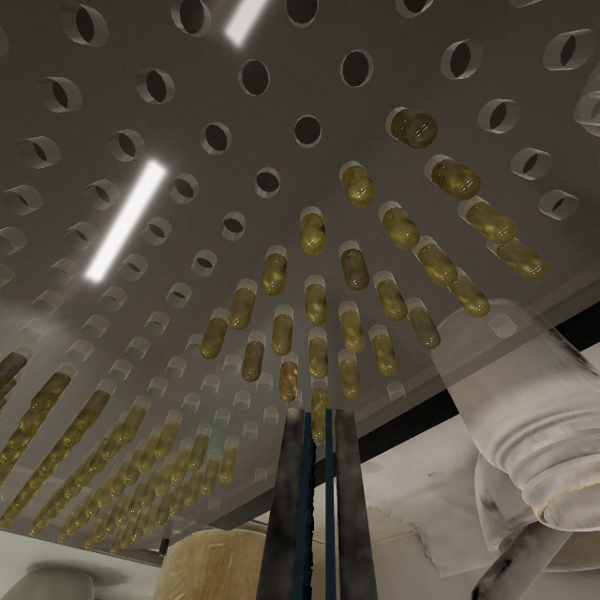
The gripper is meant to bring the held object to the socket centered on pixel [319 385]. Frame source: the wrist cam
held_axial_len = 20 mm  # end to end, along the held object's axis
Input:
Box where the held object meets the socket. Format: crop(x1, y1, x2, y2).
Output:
crop(260, 320, 390, 450)
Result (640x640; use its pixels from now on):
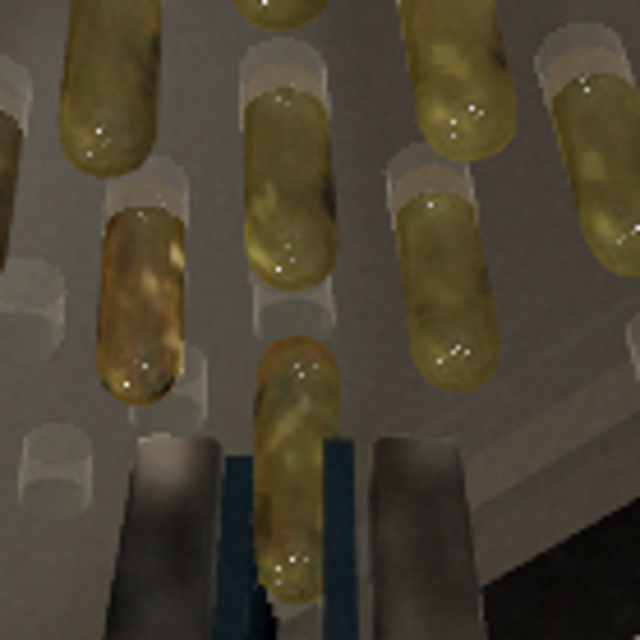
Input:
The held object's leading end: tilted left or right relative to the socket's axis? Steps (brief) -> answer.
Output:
Leading end at (298, 343)
10 mm back along its center line: (297, 464)
If it were straight, that would be at (306, 462)
The difference has a component of 8.6 px left
At about 14.67 px/mm, that's 8.6 / 14.67 = 0.6 mm
Its rear end leans asin(0.6 / 10) = 3° that way, so its leading end points right
Answer: right
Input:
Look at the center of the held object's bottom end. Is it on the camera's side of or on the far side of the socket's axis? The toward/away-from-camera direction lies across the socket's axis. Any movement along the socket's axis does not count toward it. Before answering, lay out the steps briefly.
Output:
Leading end at (298, 343), socket at (294, 324)
Gap along the axis ≈ 6.2 mm
Pushed straight in, it lands at (294, 278)
Its miss has a component of 46.4 px towards the camera
Scale that way ≈ 8.57 px/mm
Offset = 46.4 / 8.57 = 5.4 mm
Answer: camera's side
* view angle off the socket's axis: 51 degrees
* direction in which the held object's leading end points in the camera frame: [0.06, -0.59, 0.80]
